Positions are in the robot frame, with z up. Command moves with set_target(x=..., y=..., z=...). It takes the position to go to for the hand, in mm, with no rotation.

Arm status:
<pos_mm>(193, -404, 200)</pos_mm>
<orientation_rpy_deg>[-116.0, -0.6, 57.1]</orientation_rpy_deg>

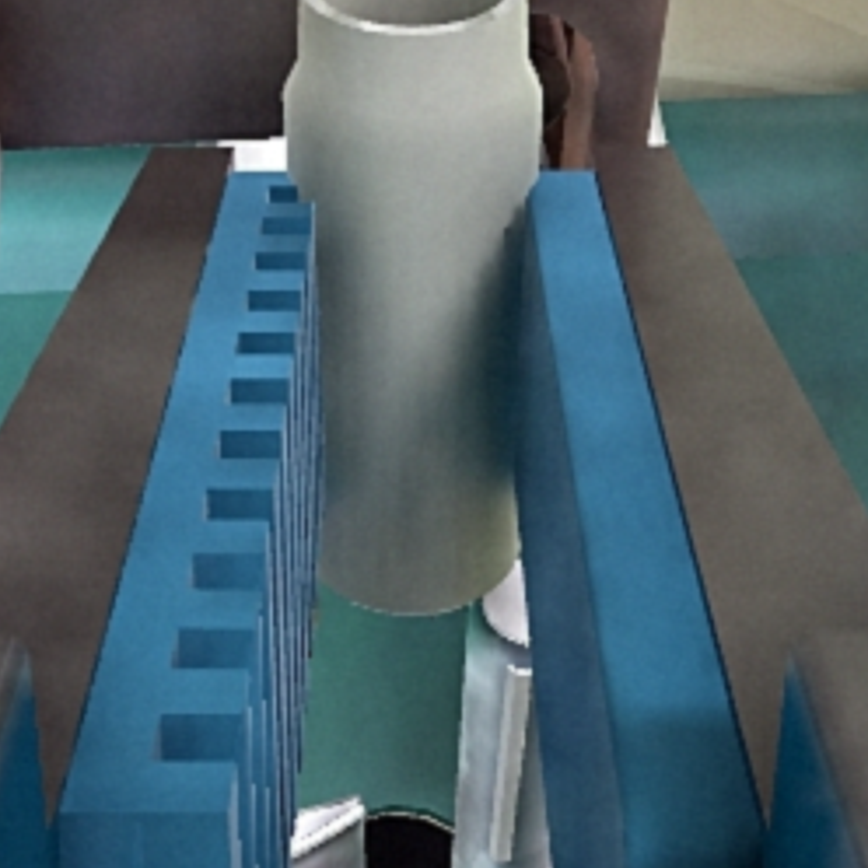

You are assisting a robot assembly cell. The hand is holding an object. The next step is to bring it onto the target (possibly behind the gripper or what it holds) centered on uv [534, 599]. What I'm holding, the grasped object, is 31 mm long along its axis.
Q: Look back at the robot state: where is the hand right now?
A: (193, -404, 200)
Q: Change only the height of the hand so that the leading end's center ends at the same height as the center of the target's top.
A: set_target(x=193, y=-404, z=188)
